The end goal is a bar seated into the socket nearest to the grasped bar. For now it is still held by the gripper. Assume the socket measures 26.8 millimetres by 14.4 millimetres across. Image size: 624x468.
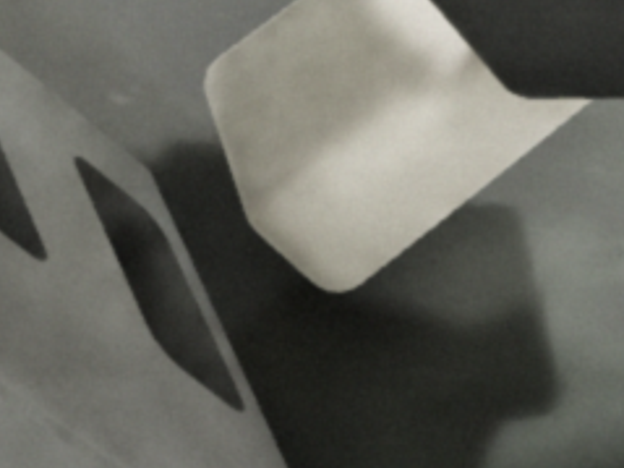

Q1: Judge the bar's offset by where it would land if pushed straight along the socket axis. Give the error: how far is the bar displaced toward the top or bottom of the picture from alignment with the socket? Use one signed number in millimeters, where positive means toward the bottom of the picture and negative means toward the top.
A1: -1.1 mm
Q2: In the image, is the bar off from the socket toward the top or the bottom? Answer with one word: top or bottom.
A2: top
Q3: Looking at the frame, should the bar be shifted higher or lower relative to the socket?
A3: Lower
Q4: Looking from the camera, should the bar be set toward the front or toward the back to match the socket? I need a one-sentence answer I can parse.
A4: It should be set toward the front.
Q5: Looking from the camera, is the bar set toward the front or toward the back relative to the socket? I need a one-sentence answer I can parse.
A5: It is set toward the back.
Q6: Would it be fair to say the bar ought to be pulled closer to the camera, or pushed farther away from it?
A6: pulled
